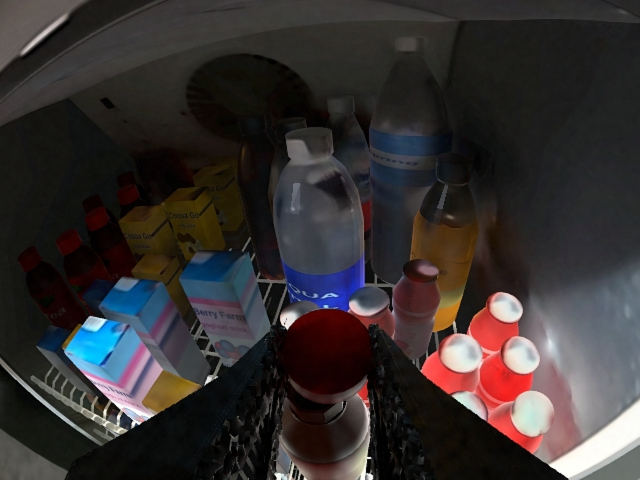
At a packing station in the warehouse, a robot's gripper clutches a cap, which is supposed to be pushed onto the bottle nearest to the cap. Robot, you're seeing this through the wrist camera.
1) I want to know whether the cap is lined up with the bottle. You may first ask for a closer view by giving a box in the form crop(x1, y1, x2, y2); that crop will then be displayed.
crop(260, 280, 450, 470)
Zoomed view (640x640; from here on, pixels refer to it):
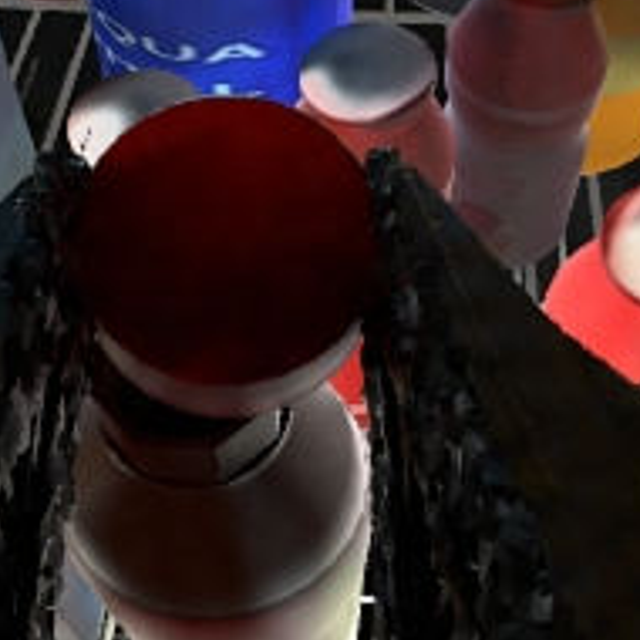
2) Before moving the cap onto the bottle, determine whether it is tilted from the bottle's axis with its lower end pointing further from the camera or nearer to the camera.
Further
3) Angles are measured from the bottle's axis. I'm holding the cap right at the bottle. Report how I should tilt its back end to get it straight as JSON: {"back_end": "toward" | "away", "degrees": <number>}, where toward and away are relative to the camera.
{"back_end": "away", "degrees": 19}
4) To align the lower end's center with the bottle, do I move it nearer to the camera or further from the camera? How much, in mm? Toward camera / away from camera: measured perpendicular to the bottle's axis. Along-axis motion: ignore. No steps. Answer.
3.2 mm further
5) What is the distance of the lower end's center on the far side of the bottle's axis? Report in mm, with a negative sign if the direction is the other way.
-3.2
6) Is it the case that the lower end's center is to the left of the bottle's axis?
No
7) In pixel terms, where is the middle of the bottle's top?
(184, 363)
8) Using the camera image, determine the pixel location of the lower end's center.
(229, 274)
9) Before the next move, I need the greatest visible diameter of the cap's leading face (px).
292
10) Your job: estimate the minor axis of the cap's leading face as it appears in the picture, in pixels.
274
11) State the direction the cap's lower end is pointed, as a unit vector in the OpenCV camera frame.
[0.04, 0.61, 0.79]
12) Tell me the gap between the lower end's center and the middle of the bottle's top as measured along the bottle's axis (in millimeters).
24.1
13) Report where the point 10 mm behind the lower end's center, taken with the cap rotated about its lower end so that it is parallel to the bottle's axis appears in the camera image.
(222, 220)
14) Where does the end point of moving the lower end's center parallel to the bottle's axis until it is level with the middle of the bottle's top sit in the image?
(243, 376)
